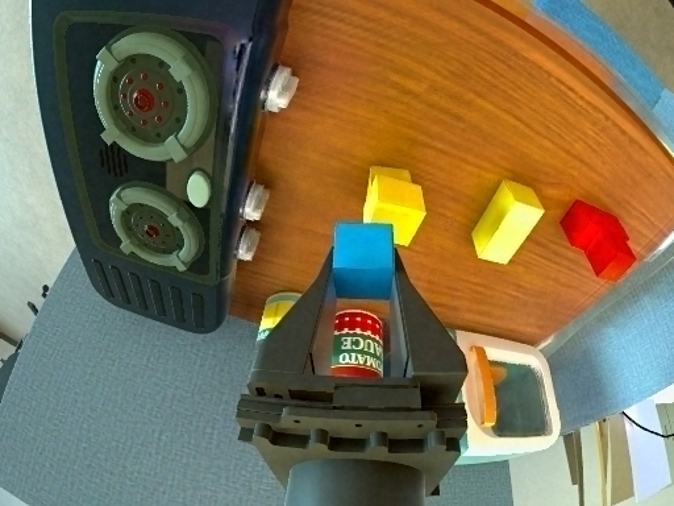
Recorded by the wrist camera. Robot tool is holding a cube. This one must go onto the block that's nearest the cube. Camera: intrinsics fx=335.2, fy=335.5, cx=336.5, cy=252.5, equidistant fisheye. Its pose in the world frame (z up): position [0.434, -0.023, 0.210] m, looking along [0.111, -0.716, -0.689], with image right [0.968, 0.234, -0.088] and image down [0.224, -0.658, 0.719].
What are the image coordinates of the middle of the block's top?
(393, 225)

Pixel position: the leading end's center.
(364, 240)

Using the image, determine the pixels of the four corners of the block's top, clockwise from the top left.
(376, 200), (426, 213), (408, 247), (362, 236)

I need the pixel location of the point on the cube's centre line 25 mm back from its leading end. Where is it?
(362, 278)

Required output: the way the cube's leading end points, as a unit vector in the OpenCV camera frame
[0.08, -0.79, 0.61]

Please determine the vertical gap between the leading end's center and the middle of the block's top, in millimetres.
20.0 mm

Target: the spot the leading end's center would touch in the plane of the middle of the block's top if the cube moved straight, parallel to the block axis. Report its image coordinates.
(365, 216)

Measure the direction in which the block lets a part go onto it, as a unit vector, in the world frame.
[0.00, 0.00, -1.00]

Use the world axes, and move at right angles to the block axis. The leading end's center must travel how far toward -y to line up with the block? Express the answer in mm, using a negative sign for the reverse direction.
1.0

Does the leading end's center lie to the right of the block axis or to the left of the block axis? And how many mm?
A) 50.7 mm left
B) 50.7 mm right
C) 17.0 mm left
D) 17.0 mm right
C

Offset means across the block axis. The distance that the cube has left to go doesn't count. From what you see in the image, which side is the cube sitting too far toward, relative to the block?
The left

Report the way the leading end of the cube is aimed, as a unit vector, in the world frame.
[-0.04, 0.10, -0.99]

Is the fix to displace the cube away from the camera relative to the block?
Yes

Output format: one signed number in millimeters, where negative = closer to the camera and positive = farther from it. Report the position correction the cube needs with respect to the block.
6.8

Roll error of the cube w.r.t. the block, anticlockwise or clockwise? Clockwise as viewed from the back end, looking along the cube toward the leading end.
anticlockwise
